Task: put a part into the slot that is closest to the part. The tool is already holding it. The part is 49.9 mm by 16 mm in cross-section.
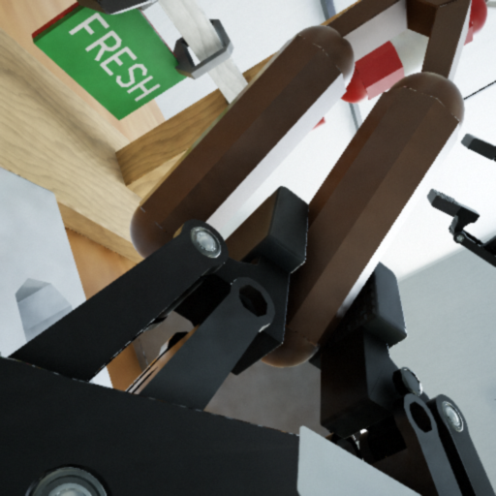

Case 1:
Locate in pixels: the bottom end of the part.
(196, 304)

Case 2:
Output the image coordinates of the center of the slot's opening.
(69, 390)

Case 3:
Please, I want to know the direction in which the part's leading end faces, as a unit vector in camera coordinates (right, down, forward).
[-0.62, 0.79, -0.04]

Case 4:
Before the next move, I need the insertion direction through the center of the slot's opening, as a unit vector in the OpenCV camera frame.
[-0.86, 0.47, 0.19]

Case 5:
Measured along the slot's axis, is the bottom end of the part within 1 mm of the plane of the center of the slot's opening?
no

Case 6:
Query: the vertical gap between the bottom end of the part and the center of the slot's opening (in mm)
31.1 mm

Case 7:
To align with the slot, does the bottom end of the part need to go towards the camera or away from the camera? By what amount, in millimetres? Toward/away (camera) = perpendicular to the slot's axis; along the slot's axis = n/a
towards, 4.9 mm

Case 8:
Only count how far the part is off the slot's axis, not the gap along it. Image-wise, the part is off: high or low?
High

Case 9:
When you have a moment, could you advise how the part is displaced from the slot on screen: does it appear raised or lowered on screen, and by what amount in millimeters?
Raised, 3.3 mm

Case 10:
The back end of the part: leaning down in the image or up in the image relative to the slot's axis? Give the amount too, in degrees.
up, 24 degrees

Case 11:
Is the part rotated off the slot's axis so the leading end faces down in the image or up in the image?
down

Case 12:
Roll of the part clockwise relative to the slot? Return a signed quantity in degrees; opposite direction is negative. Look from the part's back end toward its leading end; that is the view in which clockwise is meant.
3

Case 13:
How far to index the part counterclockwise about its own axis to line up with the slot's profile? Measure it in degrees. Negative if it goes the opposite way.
3

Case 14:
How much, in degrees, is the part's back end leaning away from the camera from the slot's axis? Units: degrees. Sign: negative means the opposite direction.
12
